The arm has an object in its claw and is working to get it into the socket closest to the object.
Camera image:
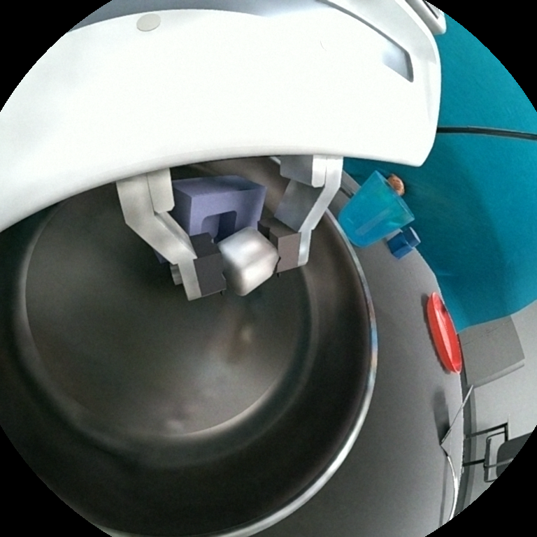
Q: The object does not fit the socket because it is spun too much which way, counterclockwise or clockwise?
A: counterclockwise

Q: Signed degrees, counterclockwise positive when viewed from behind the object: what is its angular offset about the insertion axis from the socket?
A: +17

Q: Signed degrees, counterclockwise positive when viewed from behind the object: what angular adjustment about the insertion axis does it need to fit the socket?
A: -17

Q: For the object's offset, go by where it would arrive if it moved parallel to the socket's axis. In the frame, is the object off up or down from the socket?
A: down

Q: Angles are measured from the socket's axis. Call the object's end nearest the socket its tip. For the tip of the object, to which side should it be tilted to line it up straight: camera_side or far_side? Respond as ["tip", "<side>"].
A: ["tip", "far_side"]

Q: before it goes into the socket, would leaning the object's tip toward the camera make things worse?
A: yes

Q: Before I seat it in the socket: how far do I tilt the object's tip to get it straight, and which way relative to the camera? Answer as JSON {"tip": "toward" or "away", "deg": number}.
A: {"tip": "away", "deg": 7}

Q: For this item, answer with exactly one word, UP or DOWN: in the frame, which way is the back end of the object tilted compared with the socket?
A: DOWN

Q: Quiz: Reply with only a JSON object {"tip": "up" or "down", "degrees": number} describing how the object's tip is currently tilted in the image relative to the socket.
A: {"tip": "up", "degrees": 11}

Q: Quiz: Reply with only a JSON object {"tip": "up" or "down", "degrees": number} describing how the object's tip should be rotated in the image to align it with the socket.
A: {"tip": "down", "degrees": 11}
